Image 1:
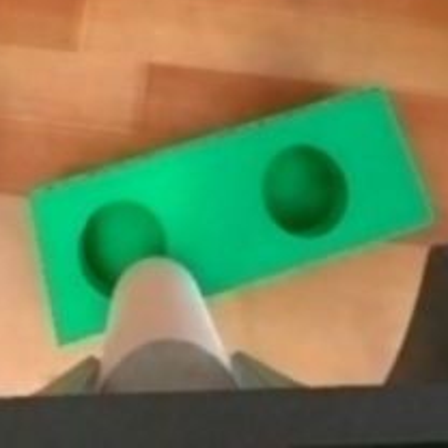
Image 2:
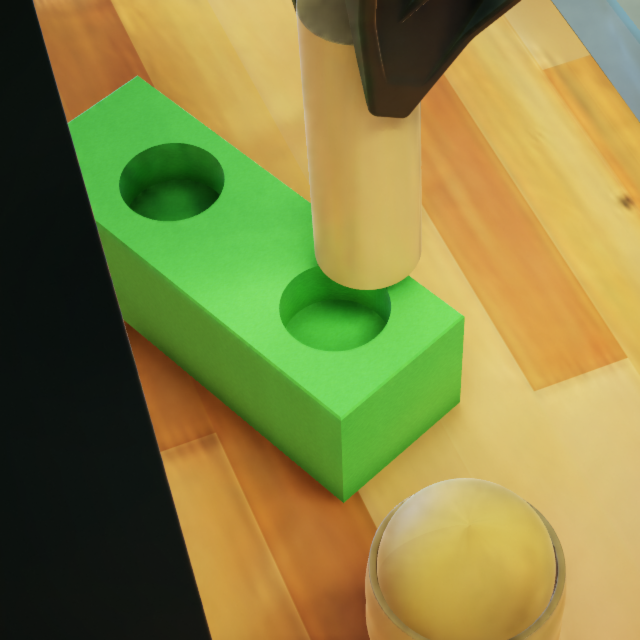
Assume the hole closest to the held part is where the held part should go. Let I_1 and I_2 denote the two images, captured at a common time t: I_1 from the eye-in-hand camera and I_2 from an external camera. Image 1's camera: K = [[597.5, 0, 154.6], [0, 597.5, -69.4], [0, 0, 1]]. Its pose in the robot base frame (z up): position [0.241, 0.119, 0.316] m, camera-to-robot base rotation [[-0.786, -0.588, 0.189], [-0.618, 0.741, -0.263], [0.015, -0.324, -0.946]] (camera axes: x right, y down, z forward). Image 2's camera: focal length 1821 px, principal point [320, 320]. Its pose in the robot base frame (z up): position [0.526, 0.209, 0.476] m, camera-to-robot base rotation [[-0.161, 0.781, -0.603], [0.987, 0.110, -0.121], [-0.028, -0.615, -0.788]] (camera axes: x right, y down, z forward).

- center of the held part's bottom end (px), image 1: [156, 308]
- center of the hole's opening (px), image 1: [122, 248]
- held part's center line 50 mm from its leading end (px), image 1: [162, 359]
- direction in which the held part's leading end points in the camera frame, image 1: [-0.03, 0.34, 0.94]
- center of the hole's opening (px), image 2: [335, 306]
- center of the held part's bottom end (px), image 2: [368, 248]
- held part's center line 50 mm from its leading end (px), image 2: [362, 121]
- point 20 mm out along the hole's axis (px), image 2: [333, 259]
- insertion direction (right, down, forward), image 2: [0.03, 0.61, 0.79]
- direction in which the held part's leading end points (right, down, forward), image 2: [0.05, 0.62, 0.79]
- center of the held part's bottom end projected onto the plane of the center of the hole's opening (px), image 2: [368, 254]
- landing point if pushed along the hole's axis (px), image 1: [156, 305]

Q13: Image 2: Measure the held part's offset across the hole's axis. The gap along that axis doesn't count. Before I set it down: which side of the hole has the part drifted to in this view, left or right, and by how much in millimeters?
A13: Right, 9 millimeters

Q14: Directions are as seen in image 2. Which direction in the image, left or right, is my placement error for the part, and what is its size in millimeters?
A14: Right, 9 mm

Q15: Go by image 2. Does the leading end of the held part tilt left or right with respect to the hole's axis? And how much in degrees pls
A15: right, 1°

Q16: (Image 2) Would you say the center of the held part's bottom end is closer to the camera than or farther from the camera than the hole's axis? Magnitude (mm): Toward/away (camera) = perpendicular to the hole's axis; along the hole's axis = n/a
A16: farther, 18 mm

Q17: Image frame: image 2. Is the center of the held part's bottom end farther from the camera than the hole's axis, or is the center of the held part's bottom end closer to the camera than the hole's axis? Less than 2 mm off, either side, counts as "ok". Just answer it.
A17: farther
